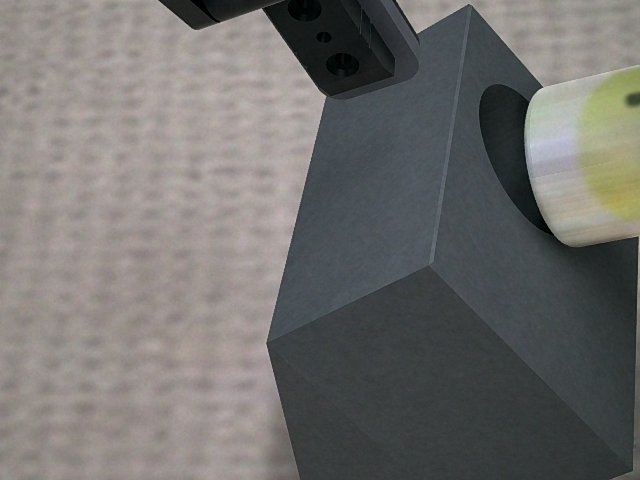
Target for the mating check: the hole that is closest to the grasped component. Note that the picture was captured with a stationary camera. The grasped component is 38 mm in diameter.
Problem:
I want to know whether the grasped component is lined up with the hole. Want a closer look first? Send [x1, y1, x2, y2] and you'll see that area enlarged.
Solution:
[290, 0, 640, 350]
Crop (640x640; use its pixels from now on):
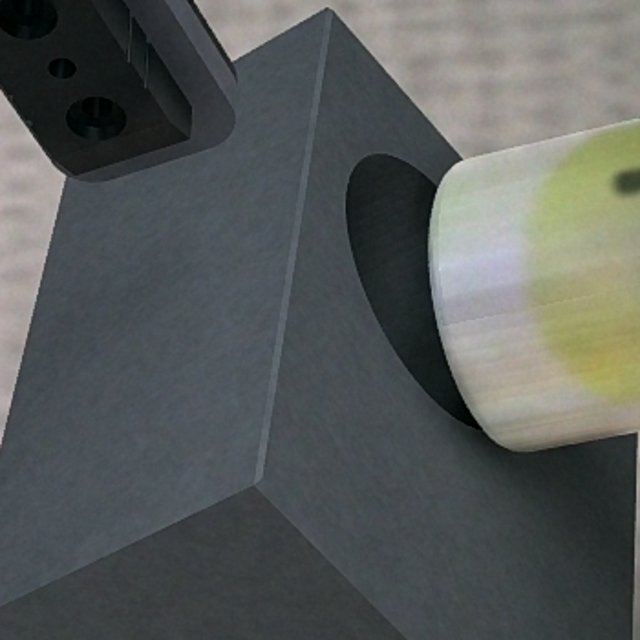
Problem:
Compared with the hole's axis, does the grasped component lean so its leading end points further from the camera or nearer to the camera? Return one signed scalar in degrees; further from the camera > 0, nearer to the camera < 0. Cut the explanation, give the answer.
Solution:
-2
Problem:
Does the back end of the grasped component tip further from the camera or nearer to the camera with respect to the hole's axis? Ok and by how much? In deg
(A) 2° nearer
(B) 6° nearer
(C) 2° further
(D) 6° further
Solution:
C
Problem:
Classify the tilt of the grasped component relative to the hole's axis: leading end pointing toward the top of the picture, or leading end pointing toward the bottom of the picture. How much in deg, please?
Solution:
14° up
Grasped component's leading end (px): [485, 308]
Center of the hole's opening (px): [436, 291]
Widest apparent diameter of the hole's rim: 303 px
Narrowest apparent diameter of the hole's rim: 126 px
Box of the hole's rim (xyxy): [345, 153, 523, 430]
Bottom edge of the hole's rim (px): [505, 427]
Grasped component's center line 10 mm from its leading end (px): [558, 292]
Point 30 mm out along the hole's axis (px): [637, 190]
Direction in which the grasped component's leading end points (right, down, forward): [-0.85, 0.17, 0.49]
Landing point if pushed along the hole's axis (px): [457, 321]
